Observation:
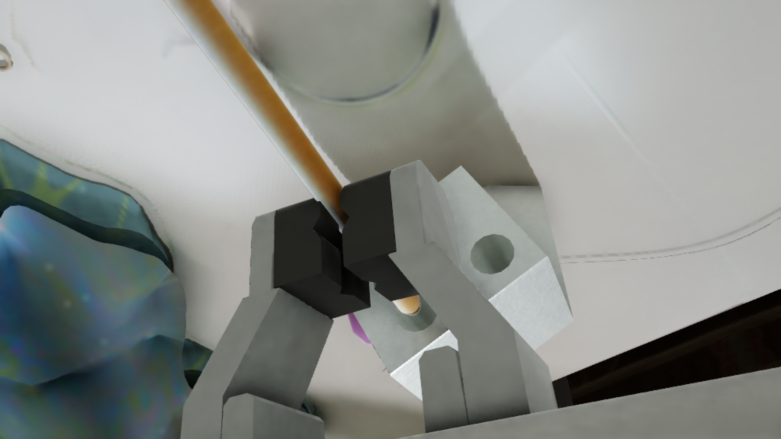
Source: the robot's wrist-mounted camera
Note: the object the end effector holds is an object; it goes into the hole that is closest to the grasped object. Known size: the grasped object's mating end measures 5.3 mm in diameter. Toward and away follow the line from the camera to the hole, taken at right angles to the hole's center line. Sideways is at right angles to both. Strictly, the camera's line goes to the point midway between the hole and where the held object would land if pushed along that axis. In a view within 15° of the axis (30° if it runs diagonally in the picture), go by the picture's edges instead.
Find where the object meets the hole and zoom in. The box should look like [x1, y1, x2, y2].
[370, 270, 470, 370]
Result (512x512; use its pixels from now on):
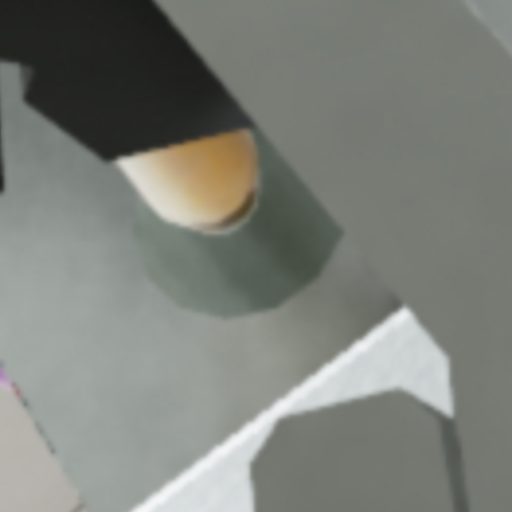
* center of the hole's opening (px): [240, 208]
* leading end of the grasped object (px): [224, 202]
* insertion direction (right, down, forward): [0.38, 0.50, 0.78]
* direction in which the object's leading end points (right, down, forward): [0.42, 0.64, 0.64]
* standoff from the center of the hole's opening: 1.9 mm
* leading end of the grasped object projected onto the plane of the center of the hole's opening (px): [239, 219]
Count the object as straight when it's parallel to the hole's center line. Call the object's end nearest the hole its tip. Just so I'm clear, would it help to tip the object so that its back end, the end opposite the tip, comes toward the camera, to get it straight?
Yes
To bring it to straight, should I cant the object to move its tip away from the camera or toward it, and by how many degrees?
Tip away from the camera, 11°
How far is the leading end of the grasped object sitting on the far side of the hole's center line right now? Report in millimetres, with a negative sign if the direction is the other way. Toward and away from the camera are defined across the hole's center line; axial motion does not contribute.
-0.4
